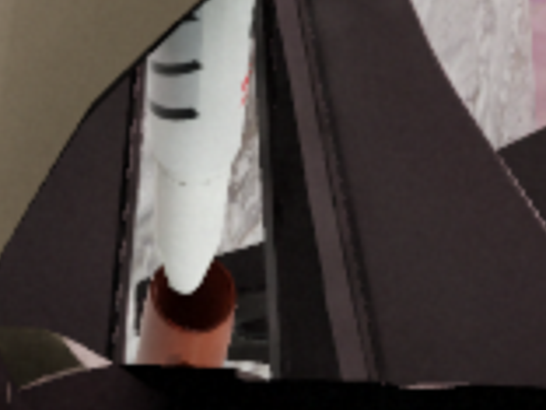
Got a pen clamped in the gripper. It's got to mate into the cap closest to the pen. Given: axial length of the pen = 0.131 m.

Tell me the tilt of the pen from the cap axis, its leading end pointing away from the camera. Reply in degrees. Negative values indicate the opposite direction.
-5
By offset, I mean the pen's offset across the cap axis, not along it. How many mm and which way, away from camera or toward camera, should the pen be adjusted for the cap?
2.2 mm away from the camera.
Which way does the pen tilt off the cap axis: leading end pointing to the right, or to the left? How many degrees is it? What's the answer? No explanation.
right, 3 degrees
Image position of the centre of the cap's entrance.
(193, 291)
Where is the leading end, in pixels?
(183, 289)
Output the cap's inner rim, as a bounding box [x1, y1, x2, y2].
[155, 256, 230, 328]
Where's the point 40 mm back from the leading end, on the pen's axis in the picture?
(197, 88)
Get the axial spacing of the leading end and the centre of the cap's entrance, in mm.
4.9 mm
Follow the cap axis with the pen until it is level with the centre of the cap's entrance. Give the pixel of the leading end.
(180, 306)
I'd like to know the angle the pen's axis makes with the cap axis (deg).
6 degrees
